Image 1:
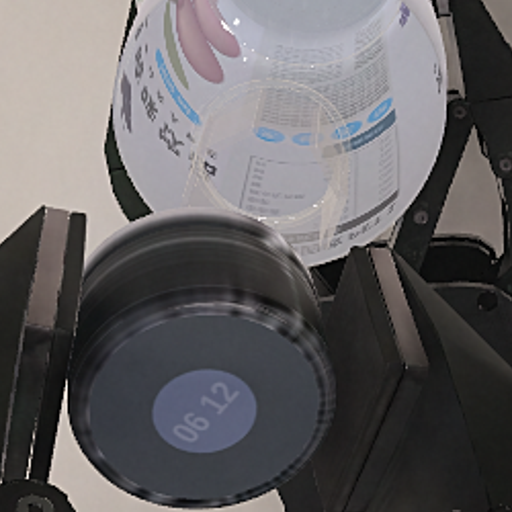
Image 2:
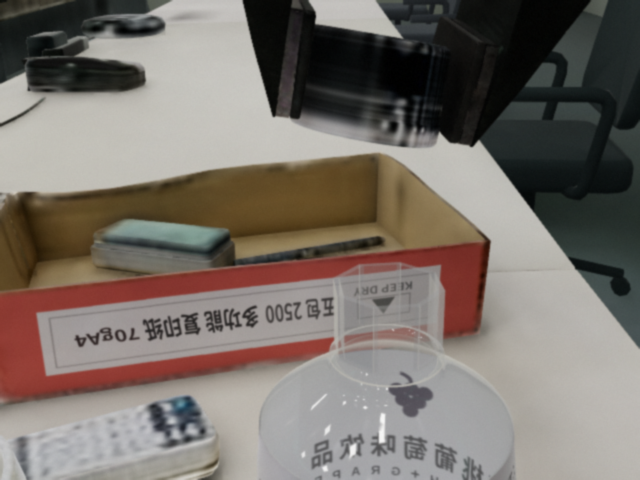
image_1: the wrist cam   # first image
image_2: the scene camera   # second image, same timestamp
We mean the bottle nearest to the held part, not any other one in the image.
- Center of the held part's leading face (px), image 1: [192, 319]
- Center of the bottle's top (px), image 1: [262, 203]
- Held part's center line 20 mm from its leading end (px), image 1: [205, 412]
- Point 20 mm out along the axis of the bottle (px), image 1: [250, 268]
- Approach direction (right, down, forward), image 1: [0.15, -0.38, 0.91]
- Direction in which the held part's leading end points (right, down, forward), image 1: [-0.07, -0.33, 0.94]
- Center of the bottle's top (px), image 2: [388, 283]
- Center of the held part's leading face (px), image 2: [362, 132]
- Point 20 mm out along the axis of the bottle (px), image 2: [389, 202]
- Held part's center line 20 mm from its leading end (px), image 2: [380, 36]
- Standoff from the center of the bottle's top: 36 mm
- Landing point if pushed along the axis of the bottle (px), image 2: [362, 284]
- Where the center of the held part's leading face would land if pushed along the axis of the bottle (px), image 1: [226, 192]

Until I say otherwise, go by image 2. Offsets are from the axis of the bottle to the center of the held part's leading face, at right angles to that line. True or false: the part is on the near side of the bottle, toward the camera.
True

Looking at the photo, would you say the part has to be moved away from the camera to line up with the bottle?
Yes

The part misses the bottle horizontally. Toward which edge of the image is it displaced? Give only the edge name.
left

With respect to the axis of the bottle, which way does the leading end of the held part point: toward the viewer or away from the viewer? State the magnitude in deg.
Toward, 7.8 degrees

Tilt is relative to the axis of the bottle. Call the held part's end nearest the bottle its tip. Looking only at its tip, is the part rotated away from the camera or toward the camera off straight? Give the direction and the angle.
Toward the camera, 7.8°

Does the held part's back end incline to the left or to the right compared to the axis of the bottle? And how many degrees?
Right, 10.3 degrees

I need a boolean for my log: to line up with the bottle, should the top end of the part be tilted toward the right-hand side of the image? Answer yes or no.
no
